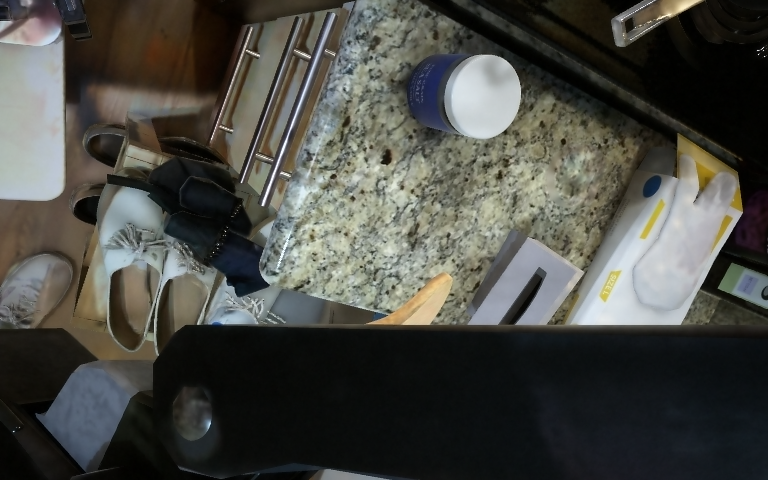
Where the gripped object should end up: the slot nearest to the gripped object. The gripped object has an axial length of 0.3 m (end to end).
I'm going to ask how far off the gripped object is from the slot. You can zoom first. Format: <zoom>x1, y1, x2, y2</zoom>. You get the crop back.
<zoom>320, 180, 560, 420</zoom>
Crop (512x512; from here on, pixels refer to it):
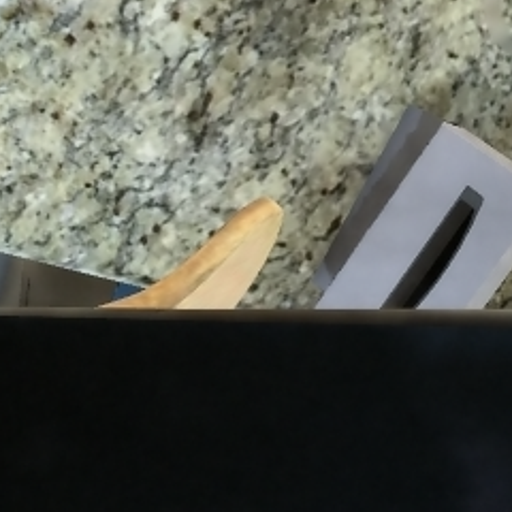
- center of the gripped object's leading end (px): (239, 287)
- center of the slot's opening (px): (428, 267)
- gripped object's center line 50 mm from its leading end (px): (195, 302)
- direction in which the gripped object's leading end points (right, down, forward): [0.30, 0.05, 0.95]

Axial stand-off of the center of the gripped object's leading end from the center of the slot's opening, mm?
Unclear when looking along the axis: probably 179 to 236 mm. A side view would help.

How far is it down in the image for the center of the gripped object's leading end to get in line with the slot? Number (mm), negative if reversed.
-1.1

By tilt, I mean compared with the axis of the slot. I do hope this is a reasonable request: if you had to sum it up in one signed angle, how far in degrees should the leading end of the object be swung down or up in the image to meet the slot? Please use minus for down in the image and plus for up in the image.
-2°

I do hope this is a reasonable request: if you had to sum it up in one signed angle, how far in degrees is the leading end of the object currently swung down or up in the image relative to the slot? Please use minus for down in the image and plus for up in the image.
+2°

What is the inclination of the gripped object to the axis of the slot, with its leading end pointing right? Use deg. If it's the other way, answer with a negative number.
-10

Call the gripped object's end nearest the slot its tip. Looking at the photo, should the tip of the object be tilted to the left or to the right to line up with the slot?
To the right.
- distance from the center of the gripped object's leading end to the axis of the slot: 1.1 mm
